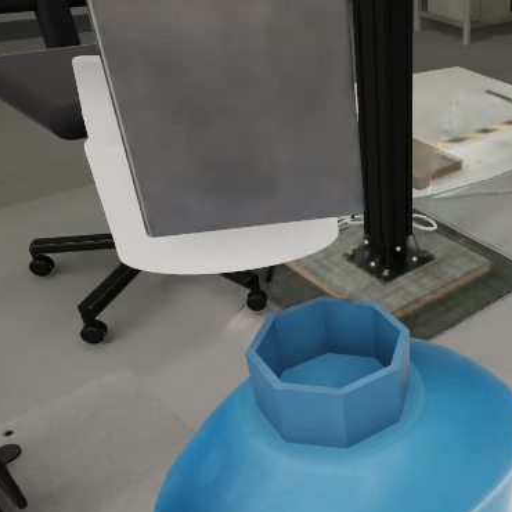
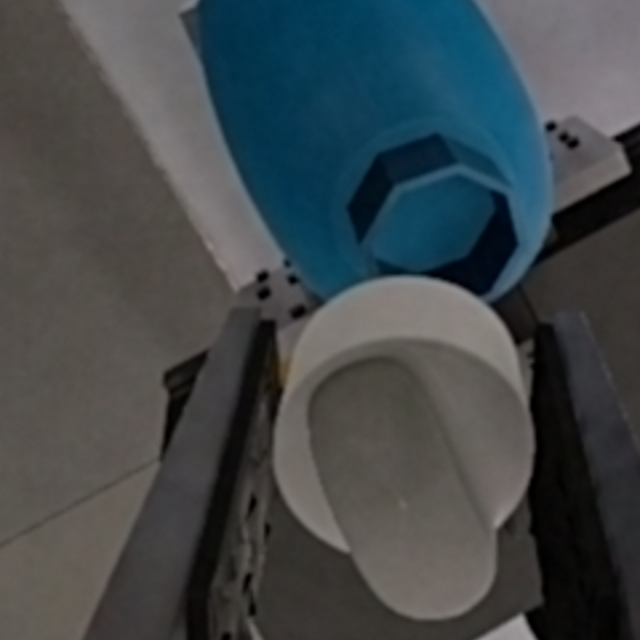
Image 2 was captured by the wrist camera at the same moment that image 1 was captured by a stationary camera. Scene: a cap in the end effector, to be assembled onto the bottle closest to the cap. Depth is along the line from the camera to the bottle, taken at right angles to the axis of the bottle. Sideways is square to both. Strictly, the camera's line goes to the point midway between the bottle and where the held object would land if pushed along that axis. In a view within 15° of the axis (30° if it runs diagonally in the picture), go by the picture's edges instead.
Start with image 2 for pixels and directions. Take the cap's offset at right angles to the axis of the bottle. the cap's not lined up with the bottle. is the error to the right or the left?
to the left
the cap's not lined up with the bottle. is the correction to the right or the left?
to the right
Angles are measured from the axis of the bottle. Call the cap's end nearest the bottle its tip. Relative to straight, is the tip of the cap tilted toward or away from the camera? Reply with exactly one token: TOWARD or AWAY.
AWAY
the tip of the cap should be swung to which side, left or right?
left
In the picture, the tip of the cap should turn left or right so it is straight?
left
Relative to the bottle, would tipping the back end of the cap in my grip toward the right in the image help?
Yes
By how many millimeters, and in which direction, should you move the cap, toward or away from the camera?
6 mm toward the camera
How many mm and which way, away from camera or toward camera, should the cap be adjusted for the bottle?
6 mm toward the camera.
